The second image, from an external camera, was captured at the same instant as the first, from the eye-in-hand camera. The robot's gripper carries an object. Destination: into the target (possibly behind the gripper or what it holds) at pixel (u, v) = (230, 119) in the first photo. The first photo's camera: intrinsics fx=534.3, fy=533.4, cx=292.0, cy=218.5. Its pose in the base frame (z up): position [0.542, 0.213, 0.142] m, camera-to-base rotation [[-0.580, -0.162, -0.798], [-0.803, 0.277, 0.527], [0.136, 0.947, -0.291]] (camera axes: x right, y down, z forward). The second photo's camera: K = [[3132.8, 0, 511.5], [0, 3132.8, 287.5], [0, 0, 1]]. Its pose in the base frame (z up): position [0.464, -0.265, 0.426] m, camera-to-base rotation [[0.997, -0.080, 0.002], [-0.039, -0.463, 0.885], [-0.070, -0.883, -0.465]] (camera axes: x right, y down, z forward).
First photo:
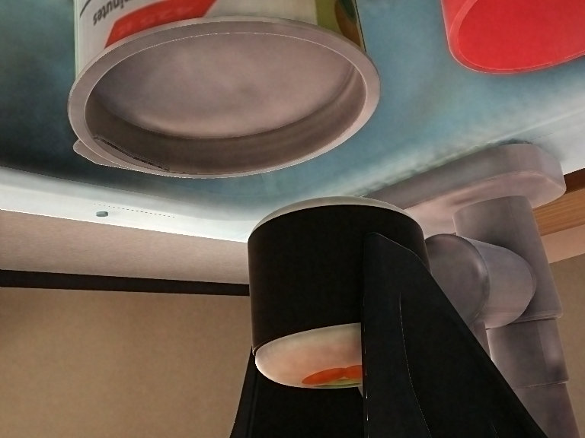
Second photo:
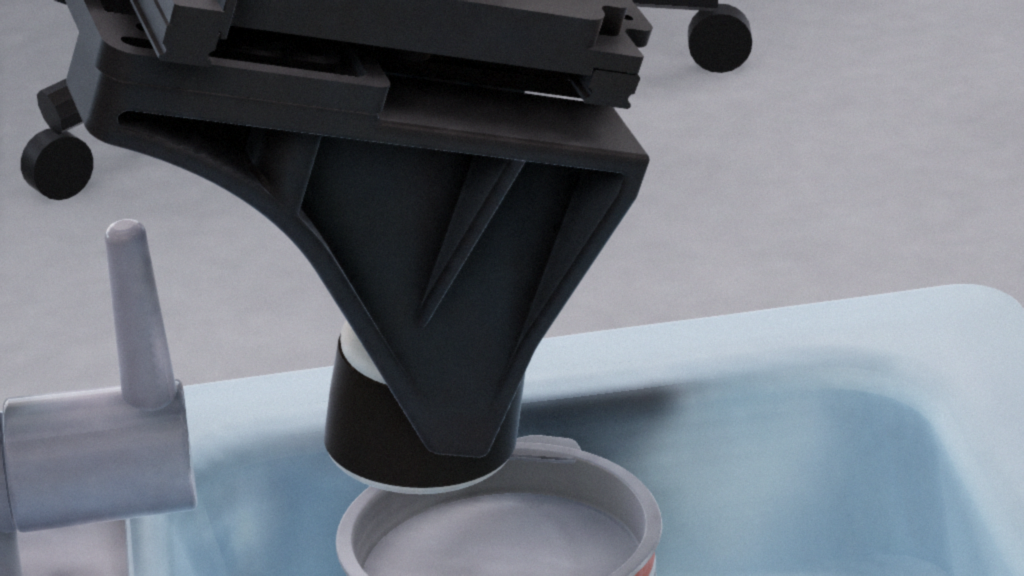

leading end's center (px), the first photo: (334, 223)
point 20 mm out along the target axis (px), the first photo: (240, 203)
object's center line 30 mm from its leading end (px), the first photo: (354, 363)
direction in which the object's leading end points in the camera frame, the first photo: [-0.09, -0.88, 0.46]
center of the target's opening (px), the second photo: (498, 527)
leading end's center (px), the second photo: (417, 458)
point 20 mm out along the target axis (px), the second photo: (491, 443)
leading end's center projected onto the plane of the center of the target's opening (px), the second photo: (427, 568)
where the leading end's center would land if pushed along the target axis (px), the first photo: (316, 117)
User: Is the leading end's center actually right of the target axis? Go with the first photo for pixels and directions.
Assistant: yes
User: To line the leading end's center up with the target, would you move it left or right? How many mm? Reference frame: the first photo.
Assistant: left, 19 mm
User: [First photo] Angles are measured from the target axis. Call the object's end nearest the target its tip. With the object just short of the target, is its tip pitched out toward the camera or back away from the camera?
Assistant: Back away from the camera
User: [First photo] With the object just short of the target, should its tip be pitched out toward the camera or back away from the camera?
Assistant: Out toward the camera
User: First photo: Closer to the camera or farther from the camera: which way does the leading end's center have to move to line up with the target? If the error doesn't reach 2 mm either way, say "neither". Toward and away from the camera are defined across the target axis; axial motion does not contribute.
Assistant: closer
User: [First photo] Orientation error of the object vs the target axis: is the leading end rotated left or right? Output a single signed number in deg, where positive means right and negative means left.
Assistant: 2.3
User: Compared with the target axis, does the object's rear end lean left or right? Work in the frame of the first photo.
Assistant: left
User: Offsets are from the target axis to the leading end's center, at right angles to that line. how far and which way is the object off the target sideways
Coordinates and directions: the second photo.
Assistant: 15 mm left
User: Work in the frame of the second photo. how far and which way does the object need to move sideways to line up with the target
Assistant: 15 mm right
